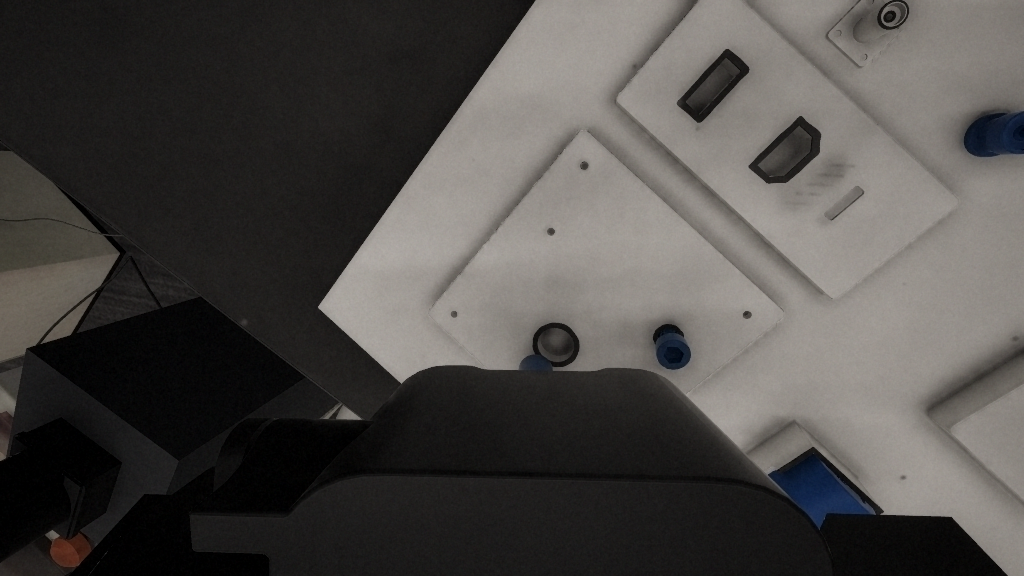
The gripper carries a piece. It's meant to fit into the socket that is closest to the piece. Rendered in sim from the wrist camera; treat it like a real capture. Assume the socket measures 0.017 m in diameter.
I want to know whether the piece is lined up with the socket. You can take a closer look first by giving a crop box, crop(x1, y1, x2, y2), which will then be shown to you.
crop(470, 300, 600, 430)
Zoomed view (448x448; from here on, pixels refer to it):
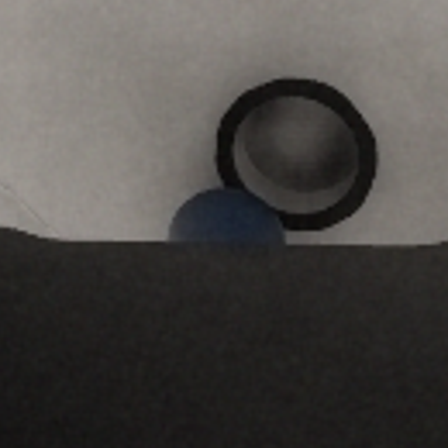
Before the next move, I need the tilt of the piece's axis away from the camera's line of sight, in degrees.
21°
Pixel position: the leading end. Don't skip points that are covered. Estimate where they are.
(226, 242)
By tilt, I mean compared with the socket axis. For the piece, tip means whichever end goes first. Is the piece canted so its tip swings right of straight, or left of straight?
Left
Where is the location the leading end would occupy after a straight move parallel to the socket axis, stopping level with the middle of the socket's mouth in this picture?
(230, 231)
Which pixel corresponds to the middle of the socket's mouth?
(295, 157)
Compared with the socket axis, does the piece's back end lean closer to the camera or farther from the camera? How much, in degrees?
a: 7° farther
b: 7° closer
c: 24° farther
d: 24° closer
b
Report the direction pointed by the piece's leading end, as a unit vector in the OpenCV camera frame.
[0.06, -0.18, 0.98]
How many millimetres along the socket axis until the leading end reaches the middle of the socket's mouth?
4 mm
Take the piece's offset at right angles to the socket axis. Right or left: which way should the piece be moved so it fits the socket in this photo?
right
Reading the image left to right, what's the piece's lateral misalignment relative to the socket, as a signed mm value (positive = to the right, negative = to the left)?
-5 mm
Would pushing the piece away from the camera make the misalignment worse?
Yes
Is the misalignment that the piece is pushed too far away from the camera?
Yes
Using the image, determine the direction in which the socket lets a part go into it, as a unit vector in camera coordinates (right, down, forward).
[0.23, -0.25, 0.94]
